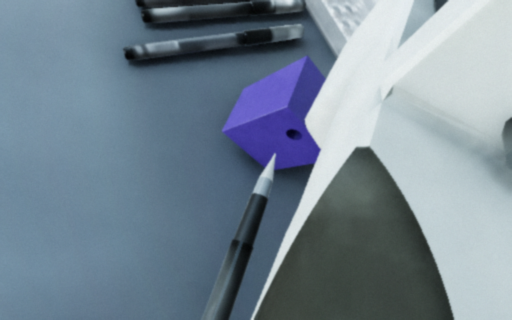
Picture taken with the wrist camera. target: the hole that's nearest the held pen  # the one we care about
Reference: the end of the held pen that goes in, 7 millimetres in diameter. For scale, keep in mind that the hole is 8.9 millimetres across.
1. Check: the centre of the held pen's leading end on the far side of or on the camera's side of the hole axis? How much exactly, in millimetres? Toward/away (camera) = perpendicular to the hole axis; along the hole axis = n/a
camera's side, 3.6 mm

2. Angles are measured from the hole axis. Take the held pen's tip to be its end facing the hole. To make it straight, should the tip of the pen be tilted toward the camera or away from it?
The tip should be tilted 1.8° away from the camera.

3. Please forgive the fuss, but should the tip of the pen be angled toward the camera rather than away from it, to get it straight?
No
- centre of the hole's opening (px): (294, 134)
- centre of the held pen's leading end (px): (275, 153)
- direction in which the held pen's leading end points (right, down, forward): [0.33, -0.83, 0.44]
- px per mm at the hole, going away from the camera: 1.1
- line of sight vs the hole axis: 54.5°
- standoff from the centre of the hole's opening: 17.2 mm
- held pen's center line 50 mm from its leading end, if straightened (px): (237, 252)
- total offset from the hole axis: 6.7 mm
